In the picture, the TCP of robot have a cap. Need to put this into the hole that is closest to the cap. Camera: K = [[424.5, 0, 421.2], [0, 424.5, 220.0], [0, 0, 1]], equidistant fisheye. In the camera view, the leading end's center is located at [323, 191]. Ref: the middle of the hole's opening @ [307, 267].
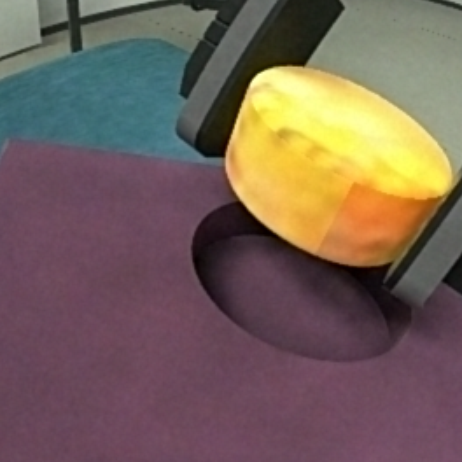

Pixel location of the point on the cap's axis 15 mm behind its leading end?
[358, 126]
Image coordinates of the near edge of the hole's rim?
[276, 347]
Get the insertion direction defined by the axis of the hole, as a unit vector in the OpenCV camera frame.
[-0.47, 0.80, 0.38]
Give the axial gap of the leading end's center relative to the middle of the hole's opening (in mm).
12.4 mm
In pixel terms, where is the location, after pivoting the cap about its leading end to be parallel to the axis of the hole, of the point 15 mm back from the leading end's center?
[356, 121]
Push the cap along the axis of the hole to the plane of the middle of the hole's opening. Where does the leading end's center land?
[300, 243]
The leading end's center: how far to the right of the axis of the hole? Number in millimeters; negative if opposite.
-3.1
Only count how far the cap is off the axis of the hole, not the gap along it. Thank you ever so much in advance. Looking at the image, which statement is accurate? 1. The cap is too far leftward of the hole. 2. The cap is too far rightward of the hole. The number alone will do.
1
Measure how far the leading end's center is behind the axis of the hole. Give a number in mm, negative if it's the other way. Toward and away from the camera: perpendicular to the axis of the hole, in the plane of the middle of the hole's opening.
6.6
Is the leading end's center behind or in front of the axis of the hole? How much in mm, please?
behind, 6.6 mm
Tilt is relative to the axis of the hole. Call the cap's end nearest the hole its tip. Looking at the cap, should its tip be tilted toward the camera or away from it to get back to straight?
toward
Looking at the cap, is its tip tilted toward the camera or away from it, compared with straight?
away
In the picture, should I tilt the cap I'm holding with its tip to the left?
No
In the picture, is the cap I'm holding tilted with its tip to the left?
Yes
